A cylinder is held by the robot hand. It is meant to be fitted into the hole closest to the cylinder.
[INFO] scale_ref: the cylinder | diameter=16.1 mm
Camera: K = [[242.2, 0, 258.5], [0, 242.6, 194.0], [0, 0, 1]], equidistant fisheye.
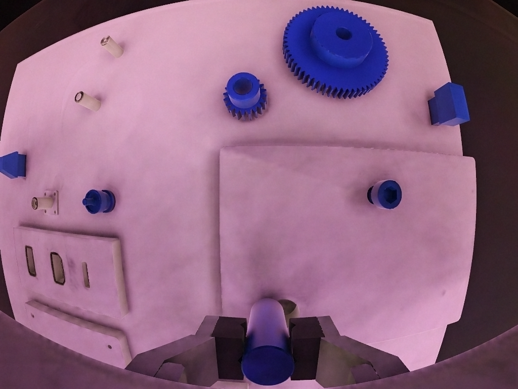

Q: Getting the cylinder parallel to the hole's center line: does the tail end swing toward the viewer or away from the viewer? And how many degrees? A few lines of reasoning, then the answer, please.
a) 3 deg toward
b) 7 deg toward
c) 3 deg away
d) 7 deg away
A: If it were straight, the cylinder would be seen about 28° from end-on
It's seen about 21° from end-on
Its tail end leans 28 - 21 = 7° toward the viewer, so its leading end points away from the viewer
Answer: d

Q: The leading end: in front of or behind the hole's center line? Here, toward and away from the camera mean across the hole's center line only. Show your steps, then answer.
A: Leading end at [267, 313], hole at [282, 314]
Gap along the axis ≈ 1.4 mm
Pushed straight in, it lands at [267, 311]
Its miss has a component of 3.6 px toward the viewer
Scale that way ≈ 1.73 px/mm
Offset = 3.6 / 1.73 = 2.1 mm
Answer: in front
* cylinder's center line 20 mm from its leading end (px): [267, 329]
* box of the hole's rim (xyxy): [266, 299, 299, 328]
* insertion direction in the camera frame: [0.04, 0.00, 1.00]
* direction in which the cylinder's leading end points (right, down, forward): [0.03, 0.12, 0.99]
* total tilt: 7 deg
